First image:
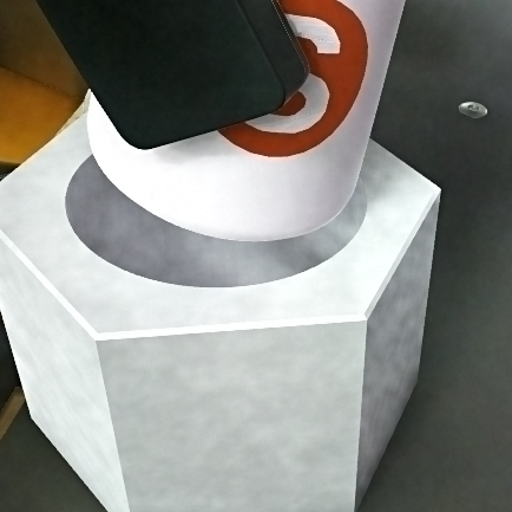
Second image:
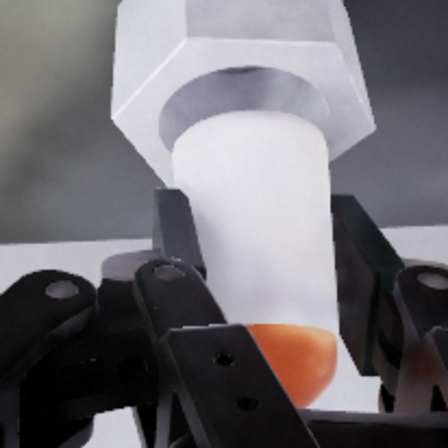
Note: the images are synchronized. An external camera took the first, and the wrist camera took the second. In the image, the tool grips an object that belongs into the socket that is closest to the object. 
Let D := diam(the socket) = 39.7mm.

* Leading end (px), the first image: (224, 163)
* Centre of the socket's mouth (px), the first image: (221, 193)
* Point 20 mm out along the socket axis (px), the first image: (213, 59)
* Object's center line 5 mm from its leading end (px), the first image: (231, 134)
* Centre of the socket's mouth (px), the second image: (242, 125)
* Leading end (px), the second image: (247, 140)
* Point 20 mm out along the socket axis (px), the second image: (248, 194)
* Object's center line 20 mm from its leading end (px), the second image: (253, 221)
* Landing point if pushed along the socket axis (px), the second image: (245, 126)
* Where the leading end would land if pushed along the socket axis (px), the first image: (226, 190)
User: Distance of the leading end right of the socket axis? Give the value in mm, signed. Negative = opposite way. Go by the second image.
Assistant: 1
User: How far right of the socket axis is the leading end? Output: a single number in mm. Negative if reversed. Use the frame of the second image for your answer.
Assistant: 1
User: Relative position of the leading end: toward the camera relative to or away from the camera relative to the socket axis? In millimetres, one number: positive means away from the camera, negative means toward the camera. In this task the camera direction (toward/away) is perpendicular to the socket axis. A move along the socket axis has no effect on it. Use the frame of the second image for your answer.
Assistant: 0
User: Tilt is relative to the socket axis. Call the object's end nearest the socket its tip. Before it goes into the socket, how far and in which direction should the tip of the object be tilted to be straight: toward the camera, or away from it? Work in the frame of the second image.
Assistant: 13° away from the camera
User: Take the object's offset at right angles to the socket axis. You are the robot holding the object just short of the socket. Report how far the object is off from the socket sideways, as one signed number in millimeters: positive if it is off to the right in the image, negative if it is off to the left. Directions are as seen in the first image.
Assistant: +1 mm
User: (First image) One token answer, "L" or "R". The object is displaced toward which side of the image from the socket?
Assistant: R
